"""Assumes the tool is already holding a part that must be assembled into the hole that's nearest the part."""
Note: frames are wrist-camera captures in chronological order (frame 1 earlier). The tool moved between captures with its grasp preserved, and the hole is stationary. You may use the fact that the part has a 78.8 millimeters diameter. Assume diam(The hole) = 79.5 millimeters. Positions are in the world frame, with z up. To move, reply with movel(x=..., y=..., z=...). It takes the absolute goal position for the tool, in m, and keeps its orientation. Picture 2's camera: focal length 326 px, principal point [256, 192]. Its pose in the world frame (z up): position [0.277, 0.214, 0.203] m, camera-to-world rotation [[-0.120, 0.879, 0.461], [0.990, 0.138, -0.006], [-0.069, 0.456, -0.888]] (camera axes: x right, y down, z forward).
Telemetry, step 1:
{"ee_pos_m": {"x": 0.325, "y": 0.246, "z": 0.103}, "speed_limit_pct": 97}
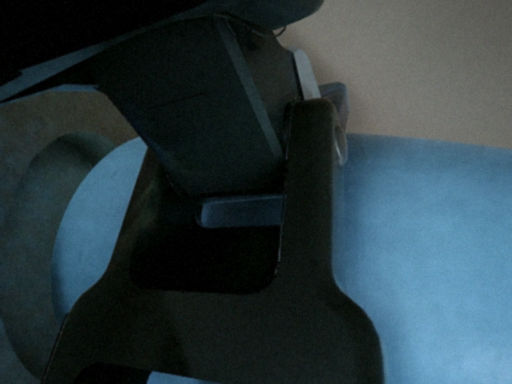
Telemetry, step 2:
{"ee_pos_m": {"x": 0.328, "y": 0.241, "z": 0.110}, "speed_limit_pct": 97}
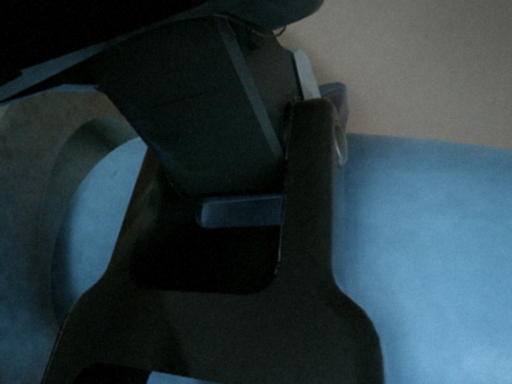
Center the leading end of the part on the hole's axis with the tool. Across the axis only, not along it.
movel(x=0.323, y=0.240, z=0.105)

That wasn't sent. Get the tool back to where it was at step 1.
movel(x=0.325, y=0.246, z=0.103)

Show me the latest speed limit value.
97%
